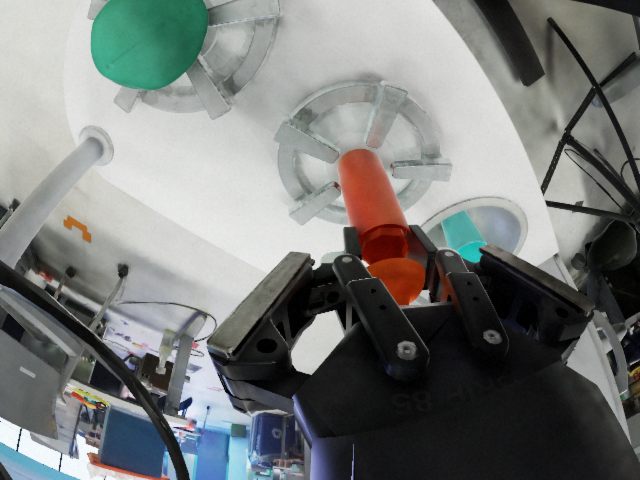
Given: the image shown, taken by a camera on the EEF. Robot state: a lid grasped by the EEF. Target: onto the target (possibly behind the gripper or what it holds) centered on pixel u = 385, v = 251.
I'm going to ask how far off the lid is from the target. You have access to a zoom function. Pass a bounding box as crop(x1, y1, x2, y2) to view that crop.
crop(320, 200, 440, 320)
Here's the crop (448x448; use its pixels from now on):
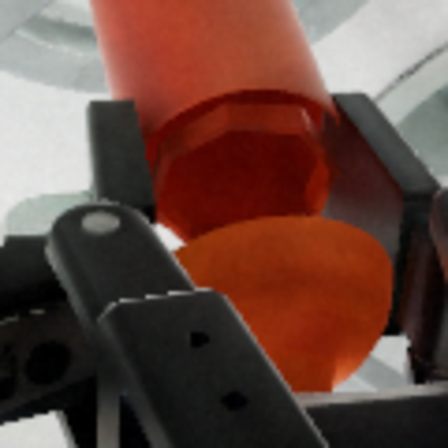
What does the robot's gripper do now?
Shift the lid 4 mm farther from the camera. Then slide it straight on.
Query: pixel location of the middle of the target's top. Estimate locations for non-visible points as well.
[243, 190]
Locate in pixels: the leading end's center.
[263, 295]
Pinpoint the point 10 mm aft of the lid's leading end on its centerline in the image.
[273, 359]
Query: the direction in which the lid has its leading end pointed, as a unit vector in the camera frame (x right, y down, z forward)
[0.01, -0.73, 0.68]
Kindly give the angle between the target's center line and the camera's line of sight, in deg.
49.4
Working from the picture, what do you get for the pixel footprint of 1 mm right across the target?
6.6
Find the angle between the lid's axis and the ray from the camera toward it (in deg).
55.9
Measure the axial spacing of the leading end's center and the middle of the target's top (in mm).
22
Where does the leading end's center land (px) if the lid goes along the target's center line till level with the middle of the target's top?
[240, 173]
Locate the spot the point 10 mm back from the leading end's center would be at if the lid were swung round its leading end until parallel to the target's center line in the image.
[275, 358]
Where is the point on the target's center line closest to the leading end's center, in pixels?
[267, 311]
